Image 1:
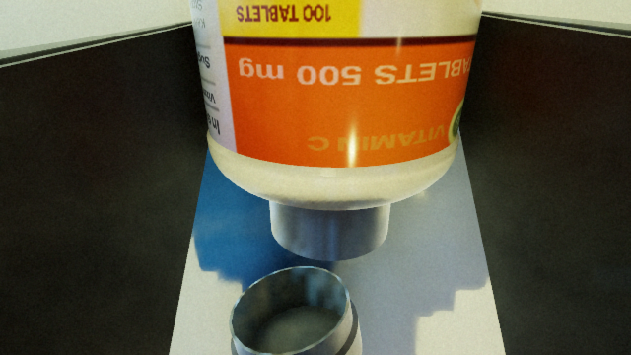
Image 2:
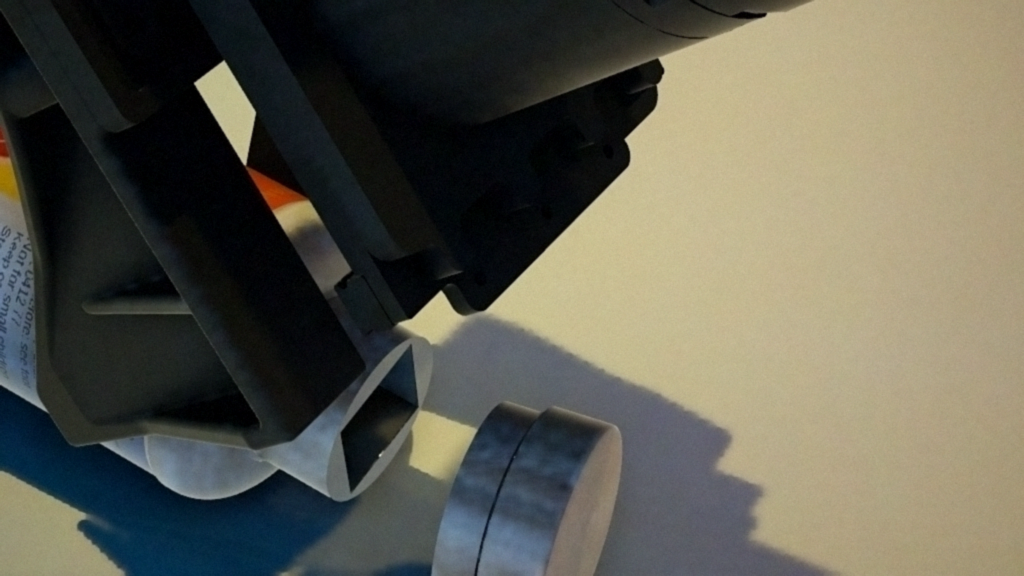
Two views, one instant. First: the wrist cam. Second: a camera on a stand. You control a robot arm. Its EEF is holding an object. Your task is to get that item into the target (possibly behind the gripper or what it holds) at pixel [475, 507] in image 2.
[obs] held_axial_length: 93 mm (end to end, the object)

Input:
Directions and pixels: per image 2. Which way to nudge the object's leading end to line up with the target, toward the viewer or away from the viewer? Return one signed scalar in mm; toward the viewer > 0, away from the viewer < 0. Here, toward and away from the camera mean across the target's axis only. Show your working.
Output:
Image 2: leading end at (380, 419), target at (475, 507)
Image 1: leading end at (329, 222), target at (289, 303)
Let g be the gap along the axis, d the offset away from image 2's camera, and s the offset downward in image 2
s ≈ -9.1 mm
In image 2 it looks 20.2 mm out along the axis: 0.97 g - 0.25 d = 20.2
In image 1 it looks 16.0 mm across the axis (right is positive): 0.89 d - 0.45 s = 16.0
Solving: g = 24.3 mm, d = 13.4 mm
Answer: +13.4
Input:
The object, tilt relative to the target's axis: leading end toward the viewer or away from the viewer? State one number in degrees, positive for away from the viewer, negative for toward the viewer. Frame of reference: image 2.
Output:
-3
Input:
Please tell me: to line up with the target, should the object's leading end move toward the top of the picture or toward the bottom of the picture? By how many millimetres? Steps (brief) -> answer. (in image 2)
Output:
Leading end at (380, 419), target at (475, 507)
Gap along the axis ≈ 24.2 mm
Pushed straight in, it lands at (510, 461)
Its miss has a component of 54.8 px toward the top of the picture
Scale that way ≈ 6.01 px/mm
Offset = 54.8 / 6.01 = 9.1 mm
Answer: 9.1 mm down
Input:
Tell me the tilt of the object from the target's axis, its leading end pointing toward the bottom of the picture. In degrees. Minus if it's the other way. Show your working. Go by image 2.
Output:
Leading end at (380, 419)
50 mm back along its center line: (152, 291)
If it were straight, that would be at (125, 337)
The difference has a component of 52.1 px toward the top of the picture
At about 5.61 px/mm, that's 52.1 / 5.61 = 9.3 mm
Its tail end leans asin(9.3 / 50) = 11° that way, so its leading end points toward the bottom of the picture
Answer: +11
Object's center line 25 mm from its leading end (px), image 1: (330, 136)
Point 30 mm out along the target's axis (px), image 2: (310, 453)
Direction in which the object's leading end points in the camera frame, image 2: [0.84, 0.44, -0.33]
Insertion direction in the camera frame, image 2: [0.92, 0.28, -0.26]
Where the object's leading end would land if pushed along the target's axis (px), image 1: (341, 292)
